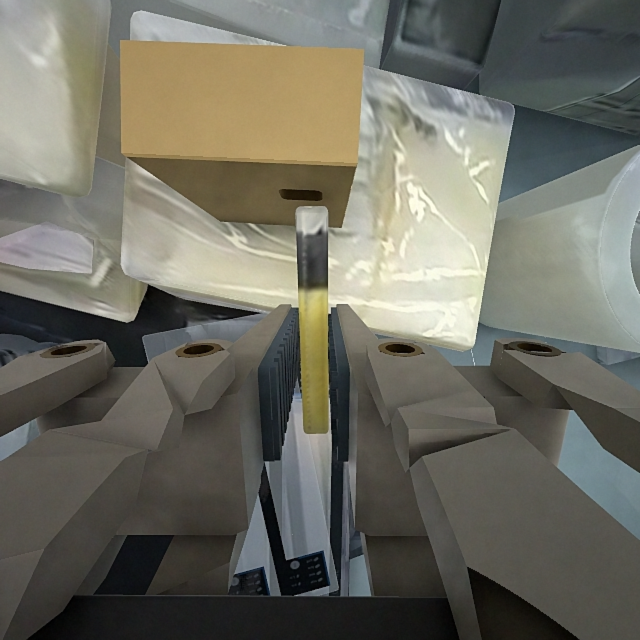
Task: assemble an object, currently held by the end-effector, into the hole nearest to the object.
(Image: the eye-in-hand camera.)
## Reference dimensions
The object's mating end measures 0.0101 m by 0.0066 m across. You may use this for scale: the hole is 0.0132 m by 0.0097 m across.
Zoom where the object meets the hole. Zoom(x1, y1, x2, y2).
zoom(210, 160, 400, 350)
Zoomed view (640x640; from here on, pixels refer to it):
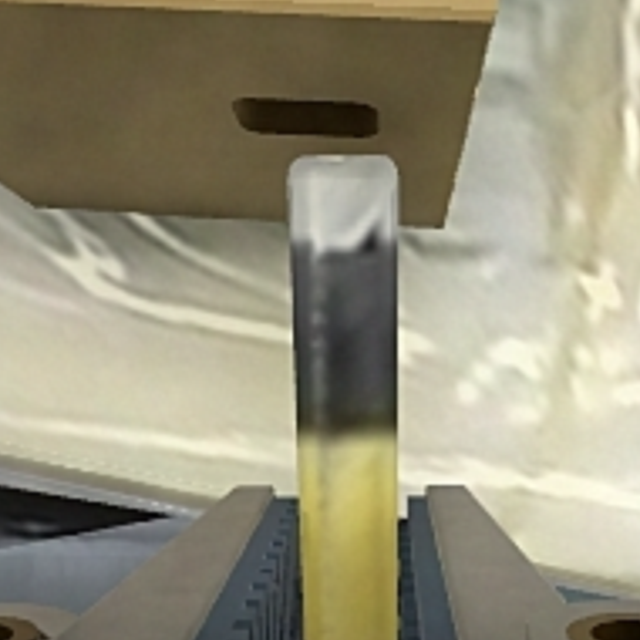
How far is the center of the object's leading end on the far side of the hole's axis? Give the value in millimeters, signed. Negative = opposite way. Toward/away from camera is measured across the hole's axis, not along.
-0.9
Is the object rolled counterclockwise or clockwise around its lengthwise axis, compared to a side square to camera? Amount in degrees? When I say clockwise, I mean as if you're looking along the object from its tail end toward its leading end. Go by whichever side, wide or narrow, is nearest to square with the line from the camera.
2° counterclockwise
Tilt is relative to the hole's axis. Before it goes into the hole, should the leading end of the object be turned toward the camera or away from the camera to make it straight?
away
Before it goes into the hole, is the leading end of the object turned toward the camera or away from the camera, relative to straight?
toward
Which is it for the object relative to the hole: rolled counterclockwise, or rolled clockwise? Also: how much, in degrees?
1° clockwise
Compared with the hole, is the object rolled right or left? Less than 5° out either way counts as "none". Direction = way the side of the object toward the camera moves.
none
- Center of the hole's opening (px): [307, 118]
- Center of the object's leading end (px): [343, 156]
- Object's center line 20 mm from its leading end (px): [347, 375]
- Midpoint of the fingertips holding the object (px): [350, 588]
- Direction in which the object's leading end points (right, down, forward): [-0.01, -0.95, -0.32]
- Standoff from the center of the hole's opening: 3.4 mm
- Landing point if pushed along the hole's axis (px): [344, 118]
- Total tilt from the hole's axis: 14°
